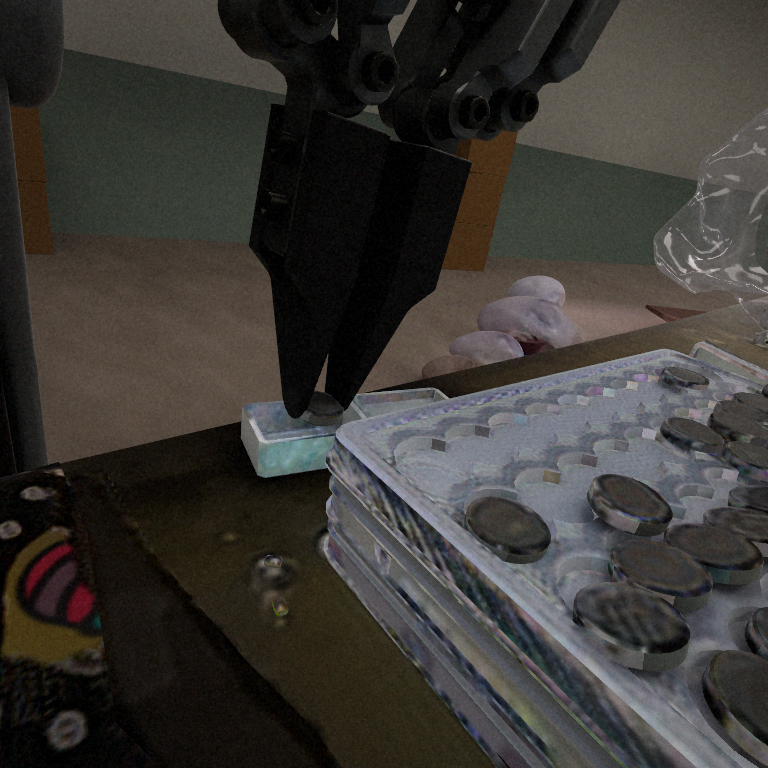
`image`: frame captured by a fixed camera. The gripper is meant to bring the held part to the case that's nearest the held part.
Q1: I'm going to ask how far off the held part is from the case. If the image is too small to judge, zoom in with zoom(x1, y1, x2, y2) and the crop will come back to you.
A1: zoom(190, 330, 450, 590)
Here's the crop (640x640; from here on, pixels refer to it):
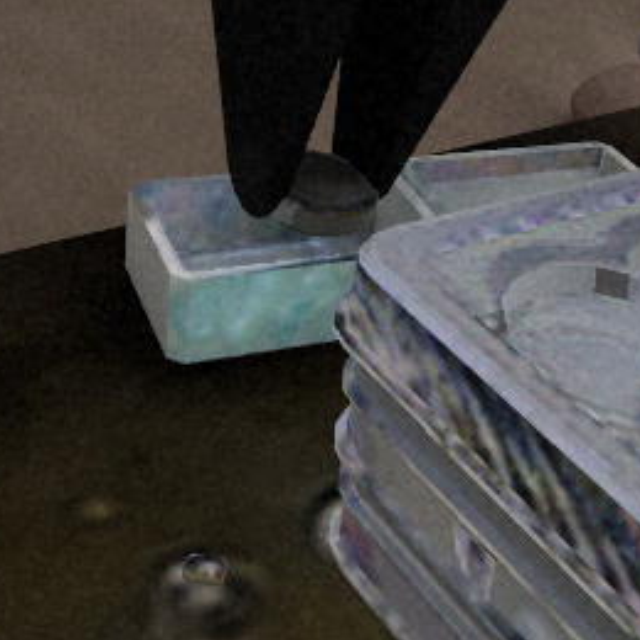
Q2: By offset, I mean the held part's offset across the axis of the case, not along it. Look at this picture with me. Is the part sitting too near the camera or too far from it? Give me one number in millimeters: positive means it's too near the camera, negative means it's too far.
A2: +2 mm
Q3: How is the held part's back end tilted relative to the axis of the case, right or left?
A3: right
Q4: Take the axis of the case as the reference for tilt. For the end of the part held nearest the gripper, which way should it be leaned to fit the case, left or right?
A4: left
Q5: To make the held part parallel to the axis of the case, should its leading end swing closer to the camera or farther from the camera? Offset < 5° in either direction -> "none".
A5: none
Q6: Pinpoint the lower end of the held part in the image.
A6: (311, 207)
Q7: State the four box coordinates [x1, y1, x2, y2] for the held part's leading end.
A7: [249, 174, 370, 242]
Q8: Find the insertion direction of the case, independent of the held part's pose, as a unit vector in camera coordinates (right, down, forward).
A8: [-0.15, 0.90, 0.42]
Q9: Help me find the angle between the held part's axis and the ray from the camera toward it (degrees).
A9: 59.7°
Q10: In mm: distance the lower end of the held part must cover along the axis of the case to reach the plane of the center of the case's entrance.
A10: 2 mm
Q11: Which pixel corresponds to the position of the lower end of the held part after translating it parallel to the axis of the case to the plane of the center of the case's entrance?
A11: (309, 224)
